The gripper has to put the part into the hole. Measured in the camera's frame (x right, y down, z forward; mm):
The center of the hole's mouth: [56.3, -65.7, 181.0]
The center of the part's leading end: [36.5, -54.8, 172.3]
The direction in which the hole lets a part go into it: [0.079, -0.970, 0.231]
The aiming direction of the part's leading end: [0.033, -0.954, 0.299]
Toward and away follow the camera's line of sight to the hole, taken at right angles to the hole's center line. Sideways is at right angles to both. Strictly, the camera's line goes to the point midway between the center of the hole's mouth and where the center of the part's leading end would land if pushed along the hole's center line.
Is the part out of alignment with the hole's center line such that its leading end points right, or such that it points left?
left
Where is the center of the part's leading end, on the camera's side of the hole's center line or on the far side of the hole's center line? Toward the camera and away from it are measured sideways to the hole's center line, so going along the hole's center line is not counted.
camera's side
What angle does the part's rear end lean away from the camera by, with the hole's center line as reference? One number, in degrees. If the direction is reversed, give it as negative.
-3
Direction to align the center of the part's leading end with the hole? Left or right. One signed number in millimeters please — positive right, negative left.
16.8
